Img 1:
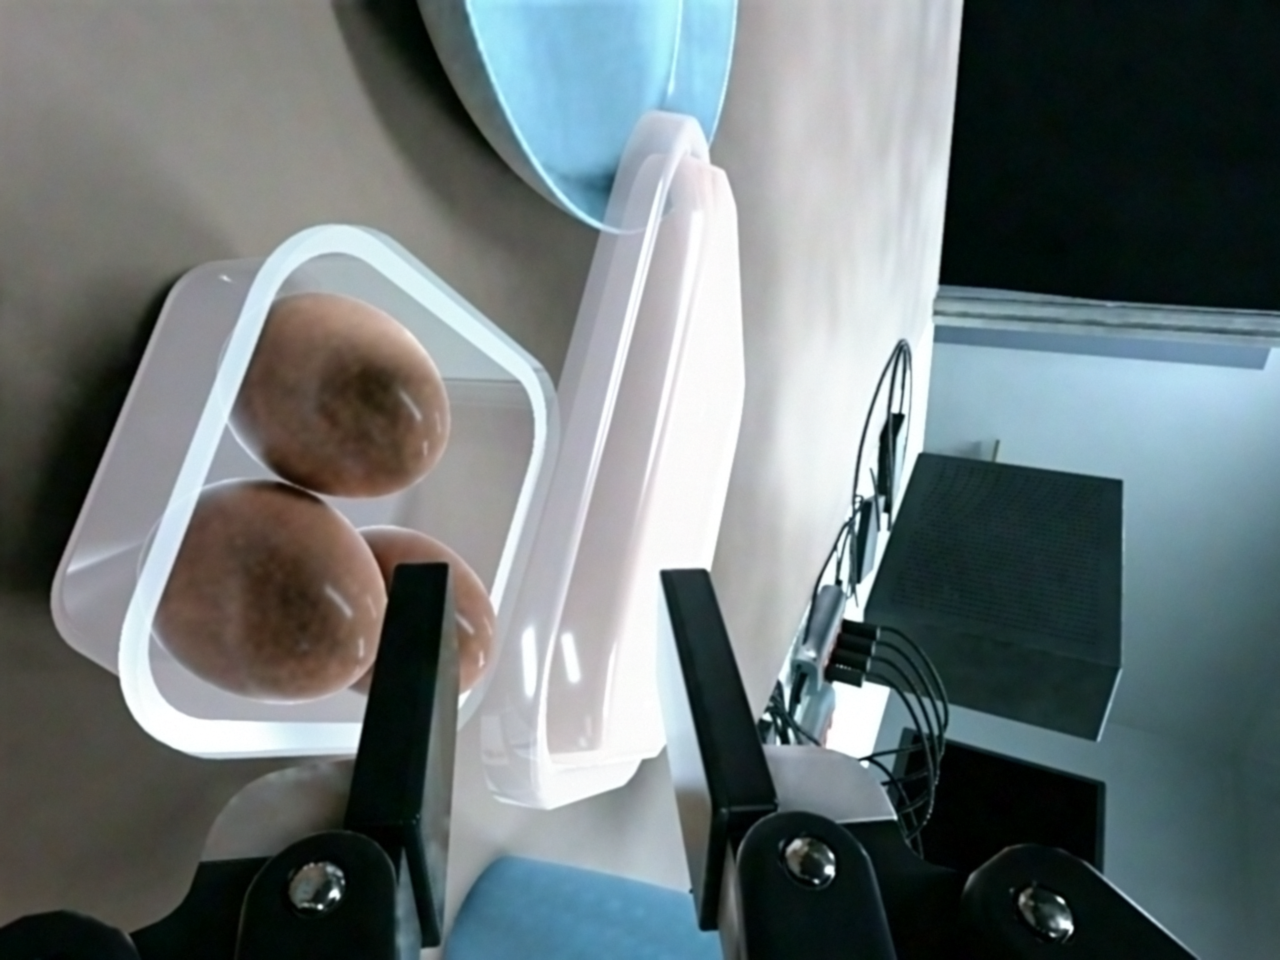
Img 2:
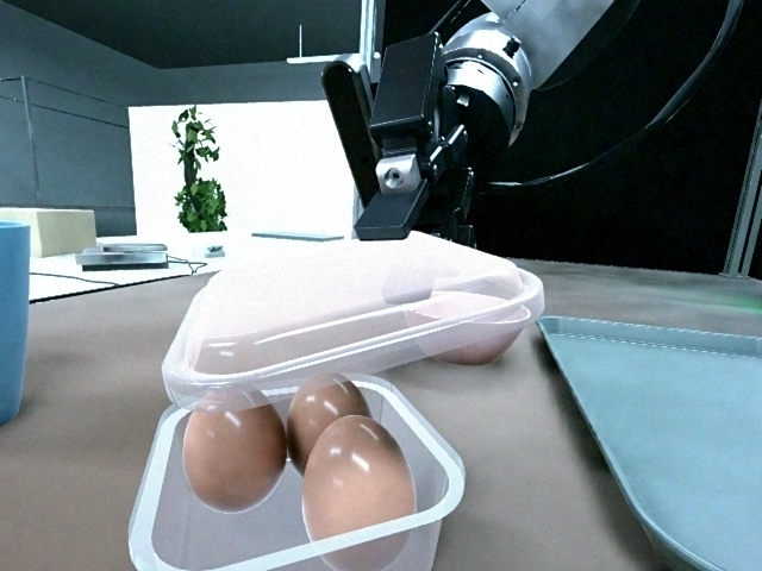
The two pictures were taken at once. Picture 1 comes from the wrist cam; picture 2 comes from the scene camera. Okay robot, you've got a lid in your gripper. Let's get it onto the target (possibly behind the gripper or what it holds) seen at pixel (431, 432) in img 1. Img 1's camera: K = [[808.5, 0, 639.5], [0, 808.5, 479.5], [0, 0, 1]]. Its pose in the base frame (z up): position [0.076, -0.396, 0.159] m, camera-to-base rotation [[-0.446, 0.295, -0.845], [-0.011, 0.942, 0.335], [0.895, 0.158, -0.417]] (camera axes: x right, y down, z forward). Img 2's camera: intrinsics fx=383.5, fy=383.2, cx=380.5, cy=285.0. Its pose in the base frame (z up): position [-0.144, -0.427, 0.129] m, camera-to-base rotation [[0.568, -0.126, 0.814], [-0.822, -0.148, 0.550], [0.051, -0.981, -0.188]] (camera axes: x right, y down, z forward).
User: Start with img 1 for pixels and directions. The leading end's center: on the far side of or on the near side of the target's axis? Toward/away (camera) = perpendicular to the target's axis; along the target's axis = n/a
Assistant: far side
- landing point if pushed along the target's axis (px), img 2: (343, 417)
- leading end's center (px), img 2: (347, 300)
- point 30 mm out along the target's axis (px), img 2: (358, 342)
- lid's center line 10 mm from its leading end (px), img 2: (342, 272)
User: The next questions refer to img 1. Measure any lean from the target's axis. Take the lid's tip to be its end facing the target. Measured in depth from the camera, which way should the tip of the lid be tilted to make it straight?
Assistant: Away from the camera
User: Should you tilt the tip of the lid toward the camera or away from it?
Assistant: away
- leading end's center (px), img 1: (630, 494)
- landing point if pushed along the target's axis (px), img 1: (434, 458)
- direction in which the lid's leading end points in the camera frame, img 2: [0.14, 0.94, 0.31]
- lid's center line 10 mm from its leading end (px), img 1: (685, 504)
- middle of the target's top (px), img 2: (355, 422)
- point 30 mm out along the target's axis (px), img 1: (560, 454)
